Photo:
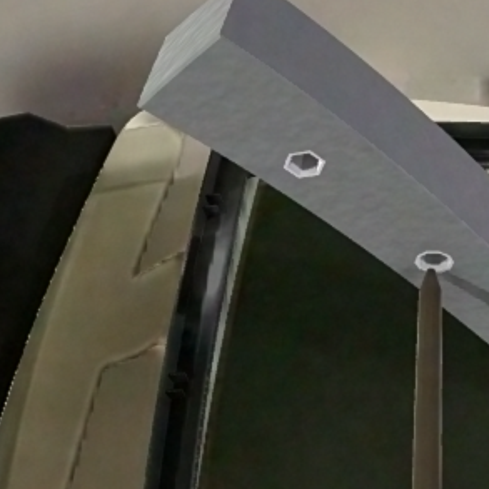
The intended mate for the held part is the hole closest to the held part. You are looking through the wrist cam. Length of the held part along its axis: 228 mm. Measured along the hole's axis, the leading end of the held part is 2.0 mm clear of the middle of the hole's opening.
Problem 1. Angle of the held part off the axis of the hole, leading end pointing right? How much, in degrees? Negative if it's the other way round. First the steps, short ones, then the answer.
Leading end at (430, 271)
50 mm back along its center line: (428, 405)
If it were straight, that would be at (424, 440)
The difference has a component of 3.4 px right
At about 4.68 px/mm, that's 3.4 / 4.68 = 0.7 mm
Its tail end leans asin(0.7 / 50) = 1° that way, so its leading end points left
Answer: -1
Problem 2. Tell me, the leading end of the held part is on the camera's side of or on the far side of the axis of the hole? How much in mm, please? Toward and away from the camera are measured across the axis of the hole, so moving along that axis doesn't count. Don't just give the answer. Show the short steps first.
Leading end at (430, 271), hole at (434, 262)
Gap along the axis ≈ 2.0 mm
Pushed straight in, it lands at (431, 265)
Its miss has a component of 3.7 px away from the camera
Scale that way ≈ 2.42 px/mm
Offset = 3.7 / 2.42 = 1.5 mm
Answer: 1.5 mm to the far side
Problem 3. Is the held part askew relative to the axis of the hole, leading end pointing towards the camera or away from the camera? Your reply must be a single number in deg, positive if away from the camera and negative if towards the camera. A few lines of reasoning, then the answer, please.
If it were straight, the held part would be seen about 50° from end-on
It's seen about 35° from end-on
Its tail end leans 50 - 35 = 15° towards the camera, so its leading end points away from the camera
Answer: 15
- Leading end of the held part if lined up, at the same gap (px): (434, 267)
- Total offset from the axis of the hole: 1.7 mm
